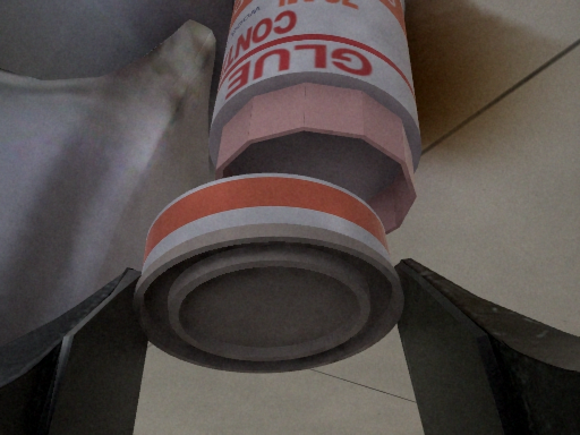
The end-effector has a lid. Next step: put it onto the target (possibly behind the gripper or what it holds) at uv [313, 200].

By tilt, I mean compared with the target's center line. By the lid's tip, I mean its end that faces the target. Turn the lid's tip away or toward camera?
toward
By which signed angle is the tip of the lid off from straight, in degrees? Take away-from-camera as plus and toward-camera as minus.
+3.8°
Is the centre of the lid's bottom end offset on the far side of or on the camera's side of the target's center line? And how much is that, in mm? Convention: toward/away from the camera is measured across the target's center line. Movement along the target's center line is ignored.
2.9 mm to the far side
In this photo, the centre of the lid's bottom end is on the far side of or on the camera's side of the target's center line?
Far side
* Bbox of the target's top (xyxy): [213, 128, 415, 253]
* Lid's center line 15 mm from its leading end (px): (270, 301)
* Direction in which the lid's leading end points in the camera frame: [-0.06, -0.77, 0.64]
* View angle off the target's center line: 52.0°
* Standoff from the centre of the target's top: 18.8 mm
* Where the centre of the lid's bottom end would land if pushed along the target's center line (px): (272, 204)
